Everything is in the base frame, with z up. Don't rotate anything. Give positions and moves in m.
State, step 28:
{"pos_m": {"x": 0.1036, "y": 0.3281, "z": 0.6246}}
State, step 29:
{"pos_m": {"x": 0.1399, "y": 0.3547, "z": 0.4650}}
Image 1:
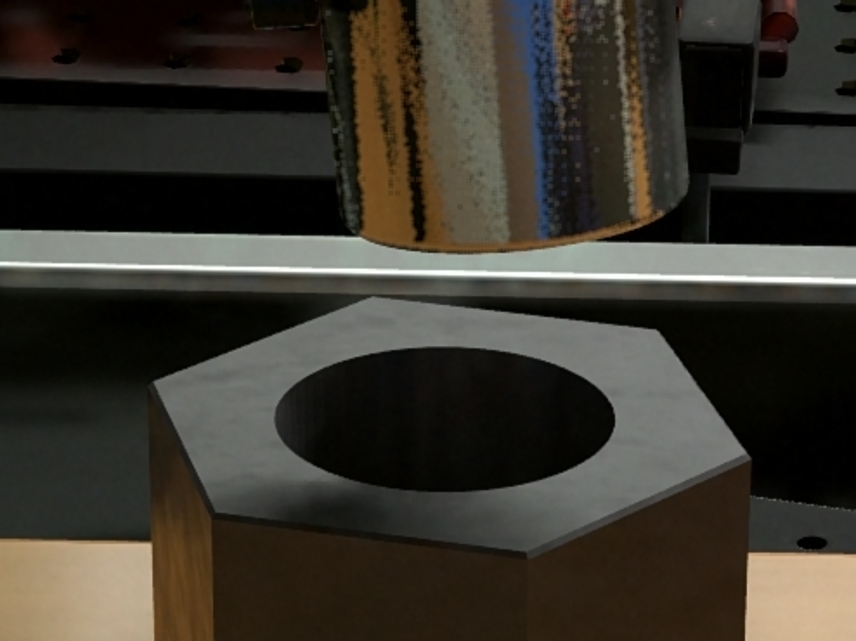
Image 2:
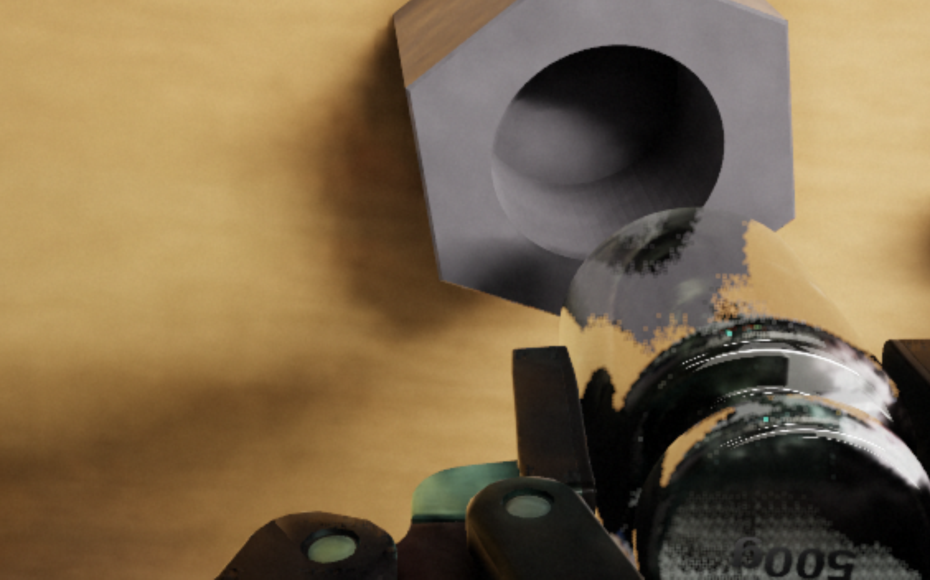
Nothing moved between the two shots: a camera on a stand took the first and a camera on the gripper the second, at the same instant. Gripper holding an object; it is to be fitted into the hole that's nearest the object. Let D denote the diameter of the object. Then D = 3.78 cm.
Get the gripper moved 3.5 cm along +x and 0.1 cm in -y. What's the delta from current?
{"x": 0.0350, "y": -0.0010, "z": 0.0000}
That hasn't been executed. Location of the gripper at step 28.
{"x": 0.1036, "y": 0.3281, "z": 0.6246}
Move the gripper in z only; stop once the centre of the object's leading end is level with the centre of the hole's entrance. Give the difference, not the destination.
{"x": 0.0000, "y": 0.0000, "z": -0.0311}
